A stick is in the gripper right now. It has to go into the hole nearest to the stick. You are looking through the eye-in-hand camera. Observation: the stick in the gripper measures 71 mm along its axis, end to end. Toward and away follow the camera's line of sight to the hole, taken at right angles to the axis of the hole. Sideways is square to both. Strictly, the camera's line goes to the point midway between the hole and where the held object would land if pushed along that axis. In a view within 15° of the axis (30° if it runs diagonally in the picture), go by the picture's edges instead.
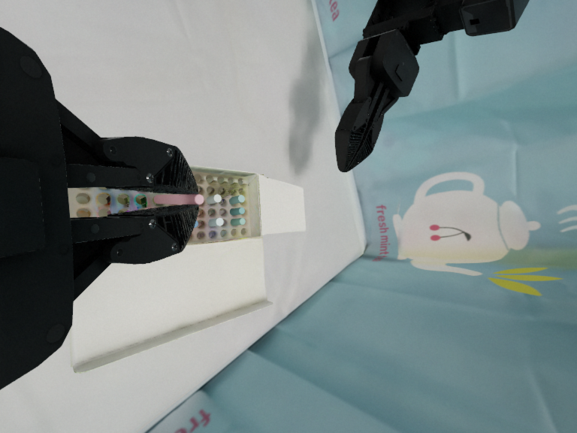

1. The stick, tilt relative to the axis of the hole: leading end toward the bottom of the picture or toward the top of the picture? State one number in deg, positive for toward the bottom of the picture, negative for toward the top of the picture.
-9
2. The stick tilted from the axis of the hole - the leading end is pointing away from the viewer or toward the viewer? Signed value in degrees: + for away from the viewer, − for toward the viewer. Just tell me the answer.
-4
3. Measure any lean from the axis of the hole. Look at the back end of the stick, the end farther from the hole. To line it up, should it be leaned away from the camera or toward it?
Toward it
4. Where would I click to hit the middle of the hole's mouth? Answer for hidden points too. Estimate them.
(157, 200)
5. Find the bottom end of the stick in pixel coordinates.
(158, 199)
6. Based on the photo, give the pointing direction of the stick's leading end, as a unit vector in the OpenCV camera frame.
[-0.78, -0.04, 0.62]
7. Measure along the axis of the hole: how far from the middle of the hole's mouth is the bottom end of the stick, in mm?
Unclear at this size: about 0 to 18 mm. A closer look would help.
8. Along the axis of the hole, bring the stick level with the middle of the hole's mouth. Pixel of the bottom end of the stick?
(157, 200)
